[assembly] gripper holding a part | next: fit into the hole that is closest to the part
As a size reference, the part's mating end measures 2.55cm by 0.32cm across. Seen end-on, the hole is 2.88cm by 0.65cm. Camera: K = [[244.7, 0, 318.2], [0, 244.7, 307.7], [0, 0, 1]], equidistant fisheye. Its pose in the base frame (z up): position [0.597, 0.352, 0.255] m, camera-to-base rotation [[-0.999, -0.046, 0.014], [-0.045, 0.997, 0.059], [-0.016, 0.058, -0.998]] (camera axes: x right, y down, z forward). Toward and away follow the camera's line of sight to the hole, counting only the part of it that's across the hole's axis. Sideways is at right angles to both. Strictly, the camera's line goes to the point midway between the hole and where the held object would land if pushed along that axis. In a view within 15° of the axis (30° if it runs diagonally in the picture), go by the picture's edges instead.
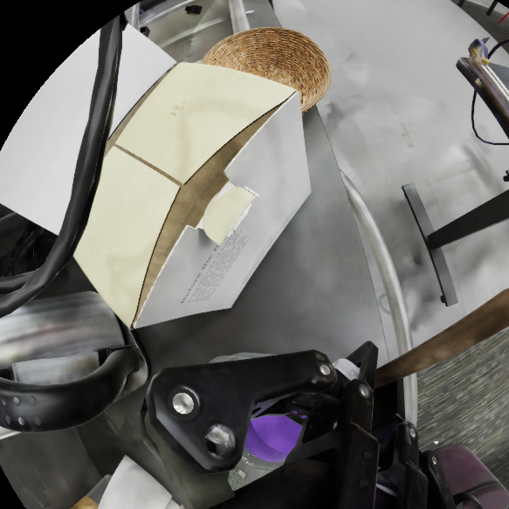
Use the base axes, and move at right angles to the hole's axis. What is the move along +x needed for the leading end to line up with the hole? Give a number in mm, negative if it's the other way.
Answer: -1.8
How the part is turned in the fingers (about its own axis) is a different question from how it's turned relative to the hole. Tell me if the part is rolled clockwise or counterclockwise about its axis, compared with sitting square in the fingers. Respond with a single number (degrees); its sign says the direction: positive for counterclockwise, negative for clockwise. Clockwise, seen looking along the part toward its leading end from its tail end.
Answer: -8
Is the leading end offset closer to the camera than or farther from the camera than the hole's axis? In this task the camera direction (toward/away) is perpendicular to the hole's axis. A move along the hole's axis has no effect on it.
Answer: Closer
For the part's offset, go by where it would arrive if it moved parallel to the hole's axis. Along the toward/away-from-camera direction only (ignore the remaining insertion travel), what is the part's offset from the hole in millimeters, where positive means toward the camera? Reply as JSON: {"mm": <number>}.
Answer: {"mm": 4.8}
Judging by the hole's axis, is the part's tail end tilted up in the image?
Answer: No
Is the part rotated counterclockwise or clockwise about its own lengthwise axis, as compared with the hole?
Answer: Clockwise
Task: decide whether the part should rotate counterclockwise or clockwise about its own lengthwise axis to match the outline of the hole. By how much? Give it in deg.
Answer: Counterclockwise, 10°
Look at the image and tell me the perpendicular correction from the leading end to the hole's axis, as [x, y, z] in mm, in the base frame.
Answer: [-1.8, -2.0, -4.2]
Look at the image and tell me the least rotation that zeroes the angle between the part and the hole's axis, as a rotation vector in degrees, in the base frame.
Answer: [7, 2, 8]
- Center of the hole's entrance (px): [289, 413]
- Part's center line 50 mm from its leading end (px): [337, 395]
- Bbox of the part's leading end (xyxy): [283, 398, 306, 423]
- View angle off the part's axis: 33°
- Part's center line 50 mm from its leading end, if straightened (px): [328, 382]
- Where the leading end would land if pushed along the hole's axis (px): [286, 418]
